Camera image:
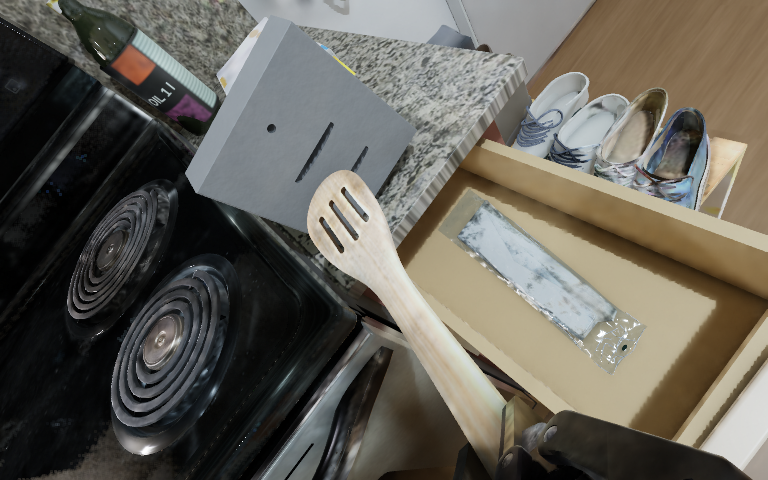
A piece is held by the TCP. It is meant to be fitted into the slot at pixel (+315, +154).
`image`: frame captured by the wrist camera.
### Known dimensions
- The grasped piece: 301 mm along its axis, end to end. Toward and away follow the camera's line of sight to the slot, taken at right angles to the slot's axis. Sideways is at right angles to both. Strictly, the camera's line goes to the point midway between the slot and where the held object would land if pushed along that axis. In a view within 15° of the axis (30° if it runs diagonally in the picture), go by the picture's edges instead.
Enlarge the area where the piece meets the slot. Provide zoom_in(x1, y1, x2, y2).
zoom_in(200, 90, 570, 460)
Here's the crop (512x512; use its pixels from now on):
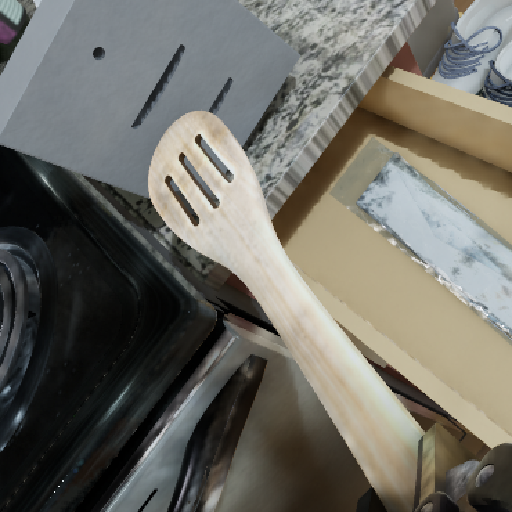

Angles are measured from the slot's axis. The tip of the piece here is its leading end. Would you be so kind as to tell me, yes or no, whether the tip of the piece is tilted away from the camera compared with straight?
Yes

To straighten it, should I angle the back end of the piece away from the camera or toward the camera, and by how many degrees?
Away from the camera, 2 degrees

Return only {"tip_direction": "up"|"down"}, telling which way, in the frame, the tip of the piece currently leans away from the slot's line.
{"tip_direction": "up"}
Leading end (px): [166, 133]
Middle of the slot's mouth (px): [159, 88]
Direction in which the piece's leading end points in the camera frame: [-0.45, -0.59, 0.67]
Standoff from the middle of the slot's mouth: 33 mm
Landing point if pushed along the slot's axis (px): [141, 111]
